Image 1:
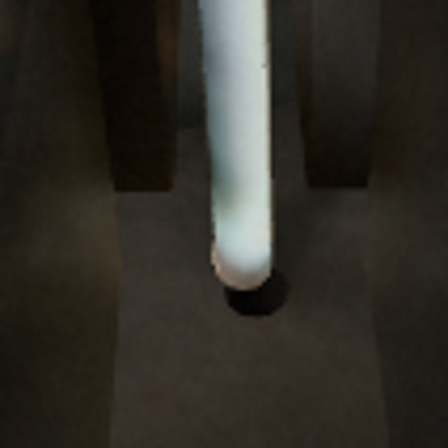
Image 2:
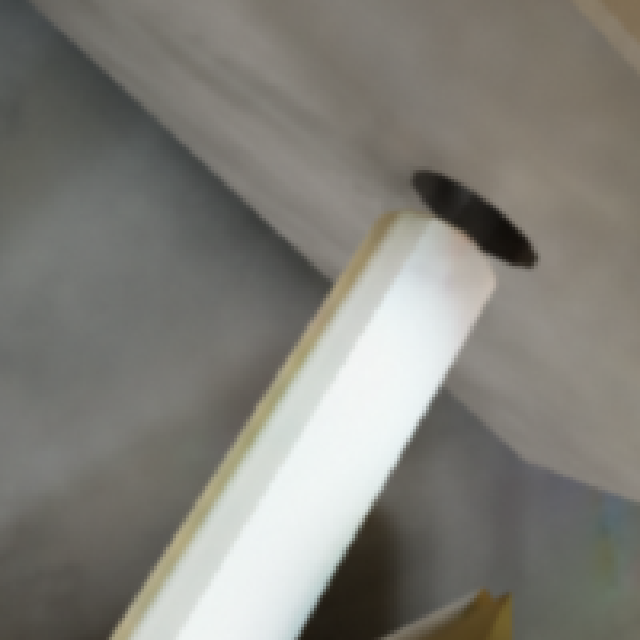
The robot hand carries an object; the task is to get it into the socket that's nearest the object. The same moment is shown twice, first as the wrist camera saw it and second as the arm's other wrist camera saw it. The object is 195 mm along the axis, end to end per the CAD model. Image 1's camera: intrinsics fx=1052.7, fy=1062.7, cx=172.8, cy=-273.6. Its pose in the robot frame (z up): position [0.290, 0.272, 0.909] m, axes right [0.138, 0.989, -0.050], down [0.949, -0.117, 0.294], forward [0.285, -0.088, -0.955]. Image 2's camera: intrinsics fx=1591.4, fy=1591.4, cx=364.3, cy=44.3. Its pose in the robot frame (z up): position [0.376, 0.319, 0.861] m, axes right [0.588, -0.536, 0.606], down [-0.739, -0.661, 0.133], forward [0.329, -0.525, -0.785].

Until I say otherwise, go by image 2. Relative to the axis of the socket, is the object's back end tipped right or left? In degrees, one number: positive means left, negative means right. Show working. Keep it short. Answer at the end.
Leading end at (439, 247)
20 mm back along its center line: (261, 544)
If it were straight, that would be at (226, 537)
The difference has a component of 32.0 px right
At about 19.18 px/mm, that's 32.0 / 19.18 = 1.7 mm
Its back end leans asin(1.7 / 20) = 5° that way, so its leading end points left
=> -5
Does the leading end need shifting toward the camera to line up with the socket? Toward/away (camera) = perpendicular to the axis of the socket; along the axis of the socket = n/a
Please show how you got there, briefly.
Image 2: leading end at (439, 247), socket at (473, 219)
Image 1: leading end at (243, 264), socket at (257, 290)
Let g be the gap along the axis, d the offset away from image 2's camera, and s the offset to the right in image 2
s ≈ -0.6 mm
In image 2 it looks 2.5 mm out along the axis: 0.96 g + 0.29 d = 2.5
In image 1 it looks -1.4 mm across the axis (right is positive): -0.58 d - 0.81 s = -1.4
Solving: g = 1.6 mm, d = 3.3 mm
=> Yes
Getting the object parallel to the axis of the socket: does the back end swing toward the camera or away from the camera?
Away
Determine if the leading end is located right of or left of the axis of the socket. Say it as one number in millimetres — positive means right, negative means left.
-0.6
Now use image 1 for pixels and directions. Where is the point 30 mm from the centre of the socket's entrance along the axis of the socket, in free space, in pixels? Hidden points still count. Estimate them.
(229, 98)
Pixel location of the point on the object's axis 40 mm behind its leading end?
(233, 53)
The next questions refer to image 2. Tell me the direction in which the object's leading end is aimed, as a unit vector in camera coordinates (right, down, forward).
[0.48, -0.69, 0.54]
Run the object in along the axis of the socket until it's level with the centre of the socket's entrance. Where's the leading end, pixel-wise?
(455, 225)
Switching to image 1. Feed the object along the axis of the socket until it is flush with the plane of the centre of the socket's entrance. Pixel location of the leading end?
(244, 274)
